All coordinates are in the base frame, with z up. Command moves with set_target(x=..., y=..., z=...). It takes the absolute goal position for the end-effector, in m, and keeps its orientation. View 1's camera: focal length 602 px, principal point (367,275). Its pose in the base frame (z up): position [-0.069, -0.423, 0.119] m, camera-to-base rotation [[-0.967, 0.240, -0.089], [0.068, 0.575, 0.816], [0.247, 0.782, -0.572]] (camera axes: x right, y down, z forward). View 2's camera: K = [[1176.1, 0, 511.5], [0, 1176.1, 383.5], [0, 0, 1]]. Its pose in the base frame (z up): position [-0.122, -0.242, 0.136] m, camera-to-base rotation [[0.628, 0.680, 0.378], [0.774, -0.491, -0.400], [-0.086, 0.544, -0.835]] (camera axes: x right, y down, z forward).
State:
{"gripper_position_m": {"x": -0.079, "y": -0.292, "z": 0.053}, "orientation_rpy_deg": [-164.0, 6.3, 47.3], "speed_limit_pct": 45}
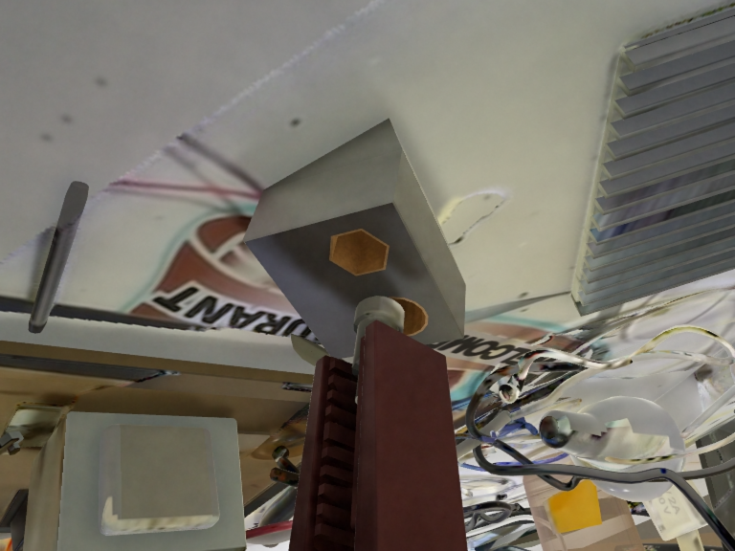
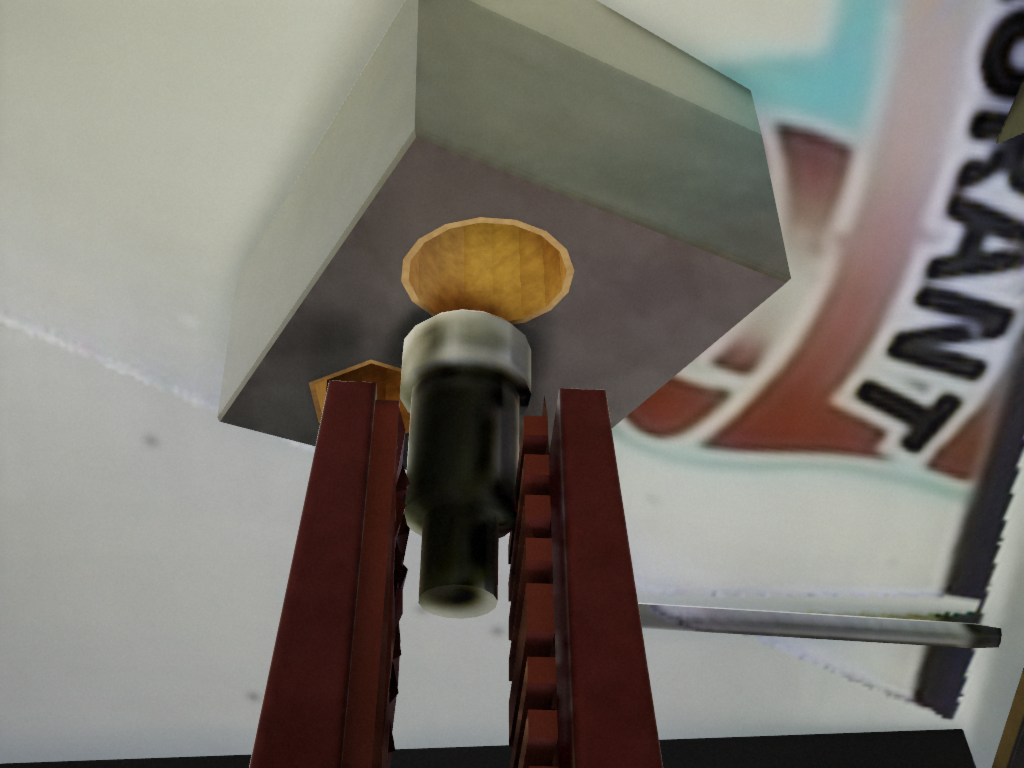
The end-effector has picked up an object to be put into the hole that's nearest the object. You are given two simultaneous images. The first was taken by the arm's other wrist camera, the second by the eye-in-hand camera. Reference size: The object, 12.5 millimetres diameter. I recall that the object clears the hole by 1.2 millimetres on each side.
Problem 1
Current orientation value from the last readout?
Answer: [-164.0, 6.3, 47.3]
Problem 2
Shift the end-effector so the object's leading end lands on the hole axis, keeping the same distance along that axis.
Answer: set_target(x=-0.082, y=-0.286, z=0.055)
